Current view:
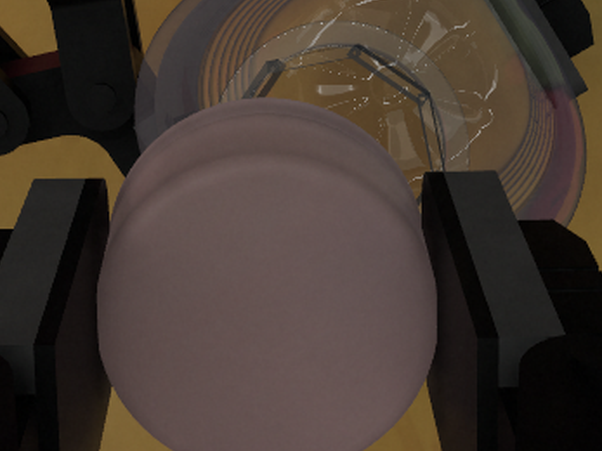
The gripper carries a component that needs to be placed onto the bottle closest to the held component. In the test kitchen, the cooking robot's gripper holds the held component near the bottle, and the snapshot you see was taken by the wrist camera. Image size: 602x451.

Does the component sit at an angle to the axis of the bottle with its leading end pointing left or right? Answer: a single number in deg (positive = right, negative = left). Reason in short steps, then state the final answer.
Leading end at (265, 248)
10 mm back along its center line: (266, 291)
If it were straight, that would be at (253, 262)
The difference has a component of 12.1 px right
At about 10.44 px/mm, that's 12.1 / 10.44 = 1.2 mm
Its back end leans asin(1.2 / 10) = 7° that way, so its leading end points left
Final answer: -7

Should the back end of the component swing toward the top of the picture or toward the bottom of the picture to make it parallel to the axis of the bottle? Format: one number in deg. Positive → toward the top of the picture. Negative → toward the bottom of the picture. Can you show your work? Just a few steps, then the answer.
Leading end at (265, 248)
10 mm back along its center line: (266, 291)
If it were straight, that would be at (253, 262)
The difference has a component of 29.6 px toward the bottom of the picture
At about 10.73 px/mm, that's 29.6 / 10.73 = 2.8 mm
Its back end leans asin(2.8 / 10) = 16° that way, so its leading end points toward the top of the picture
Final answer: 16

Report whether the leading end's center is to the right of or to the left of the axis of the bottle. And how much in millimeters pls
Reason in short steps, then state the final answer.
Leading end at (265, 248), bottle at (330, 160)
Gap along the axis ≈ 19.9 mm
Pushed straight on, it lands at (286, 224)
Its miss has a component of 44.7 px left
Scale that way ≈ 8.78 px/mm
Offset = 44.7 / 8.78 = 5.1 mm
Final answer: left, 5.1 mm

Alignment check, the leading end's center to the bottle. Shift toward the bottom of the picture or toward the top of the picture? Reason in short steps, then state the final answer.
Leading end at (265, 248), bottle at (330, 160)
Gap along the axis ≈ 19.9 mm
Pushed straight on, it lands at (286, 224)
Its miss has a component of 64.8 px toward the bottom of the picture
Scale that way ≈ 8.93 px/mm
Offset = 64.8 / 8.93 = 7.3 mm
Final answer: up

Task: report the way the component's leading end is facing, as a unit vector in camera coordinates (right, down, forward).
[0.02, -0.18, 0.98]

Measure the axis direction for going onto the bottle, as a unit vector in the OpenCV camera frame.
[0.14, 0.10, 0.98]
